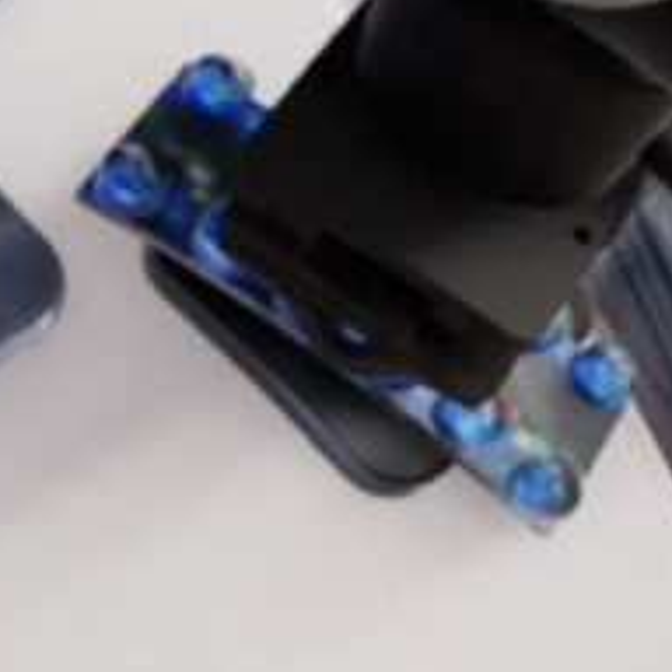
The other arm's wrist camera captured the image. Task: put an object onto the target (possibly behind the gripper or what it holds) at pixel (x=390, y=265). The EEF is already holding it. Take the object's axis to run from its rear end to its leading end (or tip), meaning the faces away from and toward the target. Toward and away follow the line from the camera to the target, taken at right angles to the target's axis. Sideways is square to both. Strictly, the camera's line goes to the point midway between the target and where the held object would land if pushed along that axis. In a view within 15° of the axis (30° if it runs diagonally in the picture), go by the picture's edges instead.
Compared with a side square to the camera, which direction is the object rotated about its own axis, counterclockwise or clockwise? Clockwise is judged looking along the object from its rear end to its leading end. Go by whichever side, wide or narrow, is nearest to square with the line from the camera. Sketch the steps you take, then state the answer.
Across its leading end, its midline runs from (131, 132) to (583, 466)
Square to the camera, that would run from (161, 104) to (560, 497)
So it's rolled about 10° counterclockwise
Answer: Counterclockwise
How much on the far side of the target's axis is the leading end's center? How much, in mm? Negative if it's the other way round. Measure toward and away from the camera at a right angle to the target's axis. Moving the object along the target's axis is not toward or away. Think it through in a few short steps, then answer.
Leading end at (374, 289), target at (390, 265)
Gap along the axis ≈ 8.9 mm
Pushed straight on, it lands at (363, 299)
Its miss has a component of 43.3 px toward the camera
Scale that way ≈ 2.55 px/mm
Offset = 43.3 / 2.55 = 17.0 mm
Answer: -17.0
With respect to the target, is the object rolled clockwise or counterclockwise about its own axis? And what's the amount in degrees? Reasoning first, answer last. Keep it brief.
Across its leading end, its midline runs from (131, 132) to (583, 466)
Matched to the target, that would run from (167, 99) to (555, 503)
So it's rolled about 12° counterclockwise
Answer: Counterclockwise, 12°
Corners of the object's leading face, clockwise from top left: (184, 71), (621, 400), (541, 538), (74, 200)
